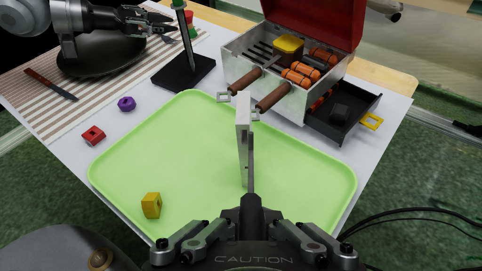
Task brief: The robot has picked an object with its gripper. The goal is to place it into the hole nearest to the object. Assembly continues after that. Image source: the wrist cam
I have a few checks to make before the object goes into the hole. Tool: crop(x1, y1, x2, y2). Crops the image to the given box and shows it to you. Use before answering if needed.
crop(170, 90, 300, 220)
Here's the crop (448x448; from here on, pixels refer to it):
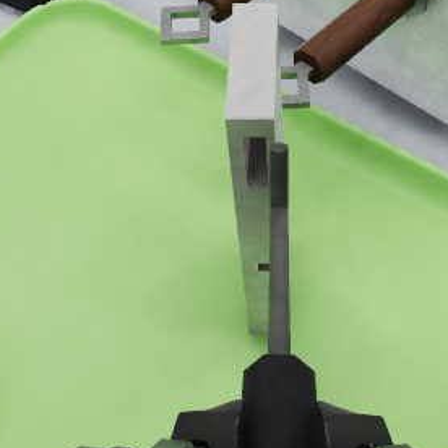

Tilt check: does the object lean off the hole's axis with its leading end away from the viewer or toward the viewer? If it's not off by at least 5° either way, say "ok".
away

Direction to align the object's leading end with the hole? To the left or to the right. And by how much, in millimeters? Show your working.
Leading end at (279, 179), hole at (256, 163)
Gap along the axis ≈ 14.3 mm
Pushed straight in, it lands at (280, 146)
Its miss has a component of 23.1 px to the right
Scale that way ≈ 2.9 px/mm
Offset = 23.1 / 2.9 = 8.0 mm
So: left, 8.0 mm

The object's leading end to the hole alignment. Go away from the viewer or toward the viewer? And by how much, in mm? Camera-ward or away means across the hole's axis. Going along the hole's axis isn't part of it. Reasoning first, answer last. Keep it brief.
Leading end at (279, 179), hole at (256, 163)
Gap along the axis ≈ 14.3 mm
Pushed straight in, it lands at (280, 146)
Its miss has a component of 18.3 px toward the viewer
Scale that way ≈ 1.83 px/mm
Offset = 18.3 / 1.83 = 10.0 mm
So: away, 10.0 mm
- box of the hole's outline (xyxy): [243, 136, 268, 188]
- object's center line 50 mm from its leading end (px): (279, 260)
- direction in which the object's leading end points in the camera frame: [0.03, -0.44, 0.90]
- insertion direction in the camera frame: [0.04, -0.77, 0.63]
